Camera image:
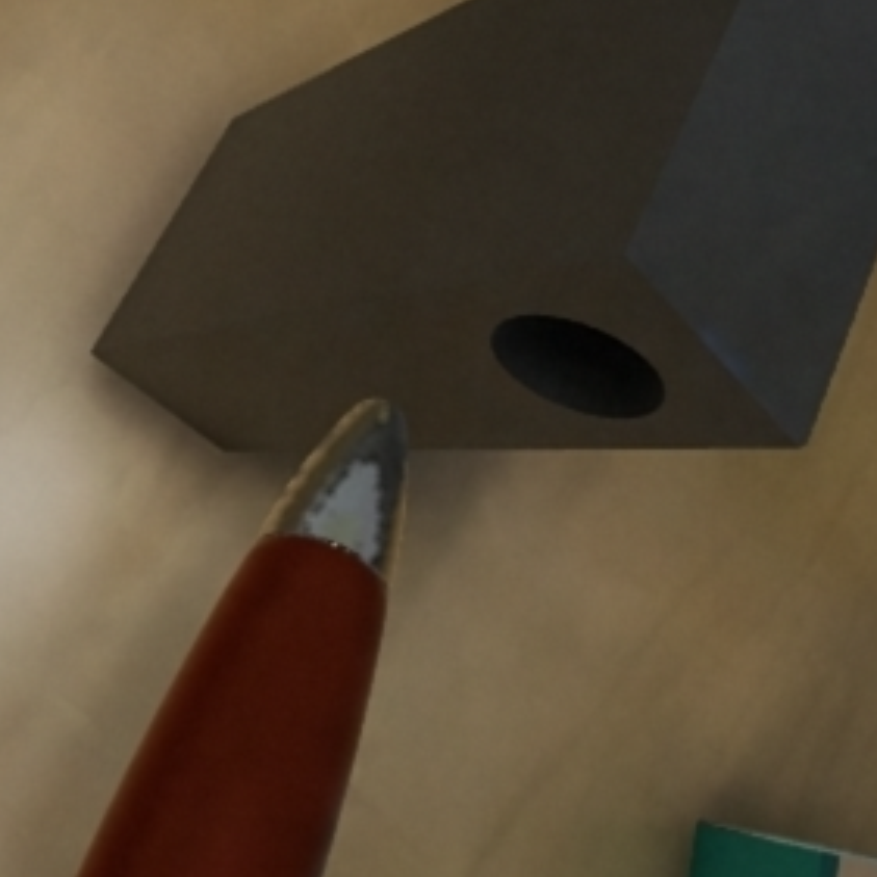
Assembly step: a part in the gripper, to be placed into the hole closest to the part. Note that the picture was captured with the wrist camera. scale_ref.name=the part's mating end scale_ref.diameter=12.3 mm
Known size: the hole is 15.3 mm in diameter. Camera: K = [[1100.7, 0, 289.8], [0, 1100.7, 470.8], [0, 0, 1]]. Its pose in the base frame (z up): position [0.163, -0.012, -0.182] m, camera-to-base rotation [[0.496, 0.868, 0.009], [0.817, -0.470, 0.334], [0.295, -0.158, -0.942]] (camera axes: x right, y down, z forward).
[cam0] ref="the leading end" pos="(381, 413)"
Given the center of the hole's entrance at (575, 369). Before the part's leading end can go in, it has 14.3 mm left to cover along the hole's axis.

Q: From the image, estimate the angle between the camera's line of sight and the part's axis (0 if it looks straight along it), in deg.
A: 51°
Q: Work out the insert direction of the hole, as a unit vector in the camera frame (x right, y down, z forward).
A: [0.45, -0.85, 0.28]
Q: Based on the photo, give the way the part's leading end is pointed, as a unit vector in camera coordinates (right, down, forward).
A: [0.34, -0.76, 0.56]
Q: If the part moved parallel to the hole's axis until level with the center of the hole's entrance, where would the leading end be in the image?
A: (459, 261)
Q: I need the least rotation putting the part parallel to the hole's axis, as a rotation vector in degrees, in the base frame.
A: [15, 9, 0]
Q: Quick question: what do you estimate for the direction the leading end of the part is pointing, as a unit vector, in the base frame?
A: [-0.48, 0.82, -0.31]
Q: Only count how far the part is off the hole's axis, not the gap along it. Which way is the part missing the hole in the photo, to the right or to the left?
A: It's missing it to the left.
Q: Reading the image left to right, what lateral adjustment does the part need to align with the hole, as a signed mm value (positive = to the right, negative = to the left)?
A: +12.2 mm
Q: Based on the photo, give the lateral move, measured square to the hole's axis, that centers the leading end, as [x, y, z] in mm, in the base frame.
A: [12.2, 7.3, -4.1]
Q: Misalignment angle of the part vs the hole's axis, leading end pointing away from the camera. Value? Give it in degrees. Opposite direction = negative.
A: 17
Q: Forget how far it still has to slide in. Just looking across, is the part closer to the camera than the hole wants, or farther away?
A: closer
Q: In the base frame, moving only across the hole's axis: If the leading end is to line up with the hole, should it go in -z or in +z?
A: -z
